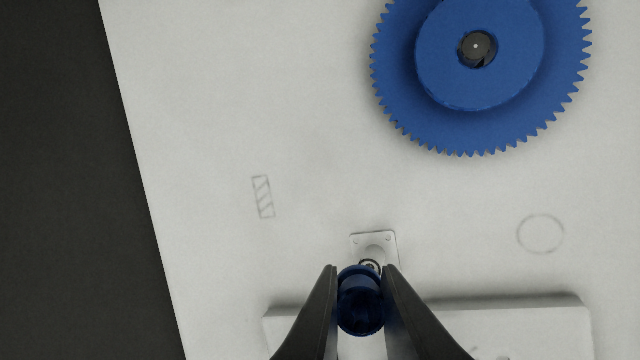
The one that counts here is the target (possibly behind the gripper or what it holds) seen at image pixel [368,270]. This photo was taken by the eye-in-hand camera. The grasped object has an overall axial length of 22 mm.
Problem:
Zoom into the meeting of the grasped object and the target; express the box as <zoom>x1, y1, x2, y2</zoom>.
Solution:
<zoom>270, 210, 420, 360</zoom>
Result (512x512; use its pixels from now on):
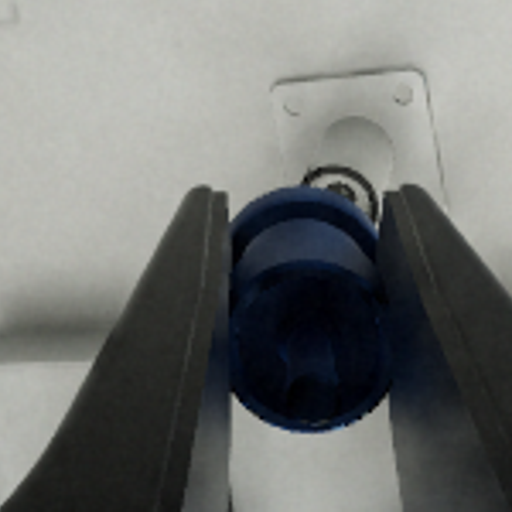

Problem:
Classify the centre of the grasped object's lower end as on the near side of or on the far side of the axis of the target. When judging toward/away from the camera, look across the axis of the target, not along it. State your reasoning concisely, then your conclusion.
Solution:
Leading end at (301, 265), target at (336, 207)
Gap along the axis ≈ 19.0 mm
Pushed straight on, it lands at (334, 180)
Its miss has a component of 24.4 px to the near side
Scale that way ≈ 9.27 px/mm
Offset = 24.4 / 9.27 = 2.6 mm
Final answer: Near side

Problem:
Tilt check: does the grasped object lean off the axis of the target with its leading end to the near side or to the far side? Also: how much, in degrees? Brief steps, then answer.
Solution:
Leading end at (301, 265)
20 mm back along its center line: (313, 386)
If it were straight, that would be at (250, 394)
The difference has a component of 30.3 px to the near side
At about 12.92 px/mm, that's 30.3 / 12.92 = 2.3 mm
Its tail end leans asin(2.3 / 20) = 7° that way, so its leading end points to the far side
Final answer: Far side, 7°

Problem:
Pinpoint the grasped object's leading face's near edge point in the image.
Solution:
(328, 187)

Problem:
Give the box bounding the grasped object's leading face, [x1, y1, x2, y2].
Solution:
[217, 183, 386, 345]

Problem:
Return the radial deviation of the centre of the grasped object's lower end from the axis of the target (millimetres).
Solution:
2.8 mm
